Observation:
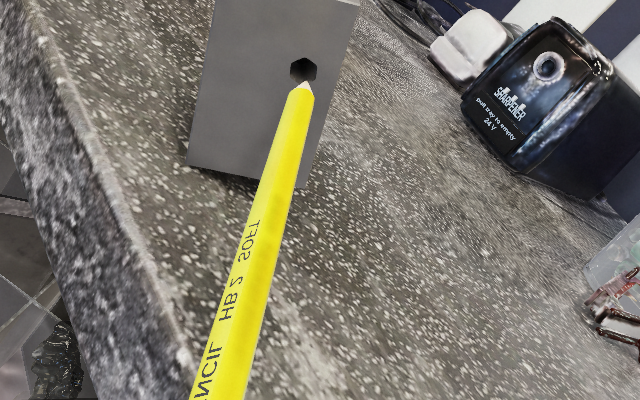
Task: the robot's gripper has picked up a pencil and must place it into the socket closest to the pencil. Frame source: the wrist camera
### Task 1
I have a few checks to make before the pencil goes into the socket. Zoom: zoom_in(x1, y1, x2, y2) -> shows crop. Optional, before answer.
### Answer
zoom_in(240, 20, 360, 140)
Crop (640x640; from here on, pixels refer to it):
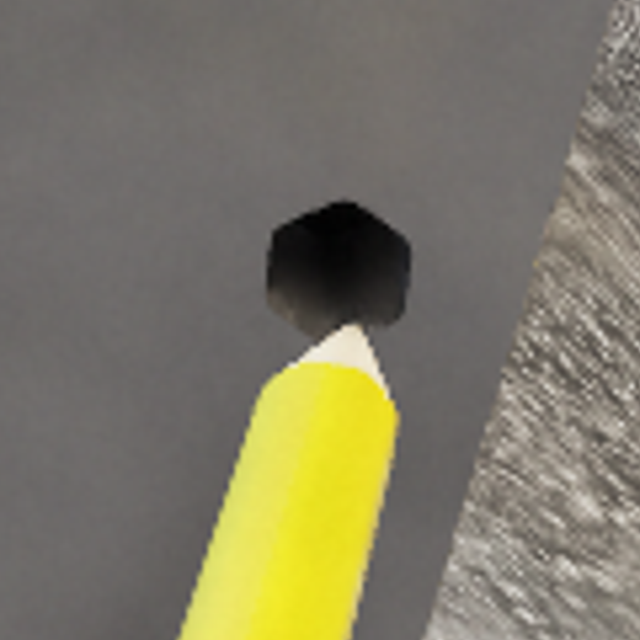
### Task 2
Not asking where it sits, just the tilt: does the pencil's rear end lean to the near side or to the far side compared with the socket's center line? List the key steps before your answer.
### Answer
Leading end at (355, 323)
30 mm back along its center line: (288, 563)
If it were straight, that would be at (372, 583)
The difference has a component of 22.5 px to the near side
At about 19.89 px/mm, that's 22.5 / 19.89 = 1.1 mm
Its rear end leans asin(1.1 / 30) = 2° that way, so its leading end points to the far side
So: Near side
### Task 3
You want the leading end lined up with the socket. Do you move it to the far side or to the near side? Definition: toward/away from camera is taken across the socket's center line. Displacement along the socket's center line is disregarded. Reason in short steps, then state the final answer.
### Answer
Leading end at (355, 323), socket at (338, 274)
Gap along the axis ≈ 10.8 mm
Pushed straight in, it lands at (350, 245)
Its miss has a component of 27.8 px to the near side
Scale that way ≈ 17.27 px/mm
Offset = 27.8 / 17.27 = 1.6 mm
So: Far side
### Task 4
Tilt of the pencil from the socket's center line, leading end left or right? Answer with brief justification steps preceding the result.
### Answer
Leading end at (355, 323)
30 mm back along its center line: (288, 563)
If it were straight, that would be at (372, 583)
The difference has a component of 82.9 px left
At about 22.13 px/mm, that's 82.9 / 22.13 = 3.7 mm
Its rear end leans asin(3.7 / 30) = 7° that way, so its leading end points right
So: Right
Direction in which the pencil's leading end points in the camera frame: [0.08, -0.51, 0.86]
